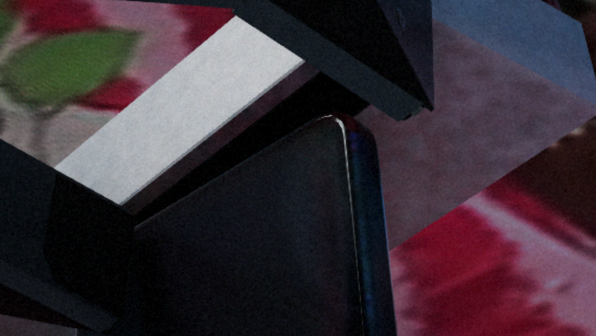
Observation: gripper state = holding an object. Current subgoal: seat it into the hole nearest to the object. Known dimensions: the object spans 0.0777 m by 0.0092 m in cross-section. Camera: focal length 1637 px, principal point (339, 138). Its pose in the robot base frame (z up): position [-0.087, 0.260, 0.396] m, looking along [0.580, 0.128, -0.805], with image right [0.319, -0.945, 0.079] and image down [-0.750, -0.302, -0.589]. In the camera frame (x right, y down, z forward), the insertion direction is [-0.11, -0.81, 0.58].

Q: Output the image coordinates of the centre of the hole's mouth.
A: (238, 170)
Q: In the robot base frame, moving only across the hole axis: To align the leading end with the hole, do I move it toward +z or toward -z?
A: -z
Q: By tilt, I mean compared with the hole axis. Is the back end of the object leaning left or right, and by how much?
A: Left, 3°
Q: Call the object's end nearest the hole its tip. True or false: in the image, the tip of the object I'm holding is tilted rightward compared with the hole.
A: True
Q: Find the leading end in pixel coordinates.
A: (218, 189)
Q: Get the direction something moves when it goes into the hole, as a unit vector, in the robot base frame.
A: [0.90, 0.43, 0.00]
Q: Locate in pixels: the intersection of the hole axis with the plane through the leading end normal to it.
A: (240, 191)
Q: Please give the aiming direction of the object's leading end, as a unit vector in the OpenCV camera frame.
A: [-0.07, -0.79, 0.62]
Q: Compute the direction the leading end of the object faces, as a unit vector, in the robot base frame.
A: [0.92, 0.38, -0.04]
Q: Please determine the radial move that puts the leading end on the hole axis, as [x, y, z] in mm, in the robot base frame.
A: [1.9, -4.1, -1.3]
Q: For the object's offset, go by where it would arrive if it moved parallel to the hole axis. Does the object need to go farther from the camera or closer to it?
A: Farther from the camera, by 1.6 mm.
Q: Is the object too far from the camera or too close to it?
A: Too close to the camera, by 1.6 mm.
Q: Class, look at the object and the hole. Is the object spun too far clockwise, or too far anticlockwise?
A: clockwise
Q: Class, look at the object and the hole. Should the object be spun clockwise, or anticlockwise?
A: anticlockwise
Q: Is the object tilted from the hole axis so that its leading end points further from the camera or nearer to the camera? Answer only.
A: Further
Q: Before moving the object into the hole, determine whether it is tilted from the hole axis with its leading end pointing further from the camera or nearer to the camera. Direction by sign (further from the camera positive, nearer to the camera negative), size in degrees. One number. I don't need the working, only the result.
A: 2
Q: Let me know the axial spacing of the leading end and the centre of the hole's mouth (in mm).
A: 5.2 mm
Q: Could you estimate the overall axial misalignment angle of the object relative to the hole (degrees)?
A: 4°
